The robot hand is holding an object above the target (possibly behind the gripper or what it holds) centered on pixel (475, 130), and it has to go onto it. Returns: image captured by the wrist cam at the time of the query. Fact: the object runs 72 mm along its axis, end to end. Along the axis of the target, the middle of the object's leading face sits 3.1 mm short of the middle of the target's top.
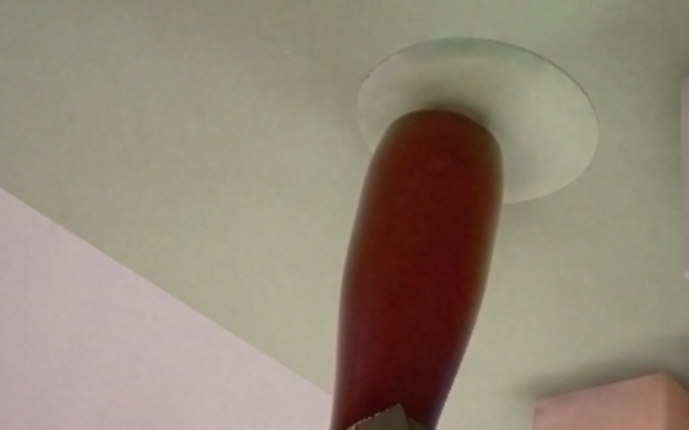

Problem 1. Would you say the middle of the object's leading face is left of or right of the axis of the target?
Left

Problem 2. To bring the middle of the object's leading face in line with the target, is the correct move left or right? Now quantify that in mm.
4 mm right

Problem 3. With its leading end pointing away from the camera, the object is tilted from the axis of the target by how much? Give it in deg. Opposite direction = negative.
1

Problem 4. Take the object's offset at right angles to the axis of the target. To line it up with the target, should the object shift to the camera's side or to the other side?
the camera's side

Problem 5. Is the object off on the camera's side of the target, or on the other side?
the other side

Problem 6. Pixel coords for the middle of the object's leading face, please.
(442, 148)

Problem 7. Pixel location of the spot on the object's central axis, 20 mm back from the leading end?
(417, 265)

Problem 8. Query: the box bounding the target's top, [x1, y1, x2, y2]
[355, 41, 598, 204]

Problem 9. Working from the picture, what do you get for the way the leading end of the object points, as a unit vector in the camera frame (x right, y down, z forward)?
[0.18, -0.74, 0.65]

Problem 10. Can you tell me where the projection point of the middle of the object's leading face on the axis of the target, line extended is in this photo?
(472, 147)

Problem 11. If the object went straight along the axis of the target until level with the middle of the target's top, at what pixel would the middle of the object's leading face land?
(446, 132)
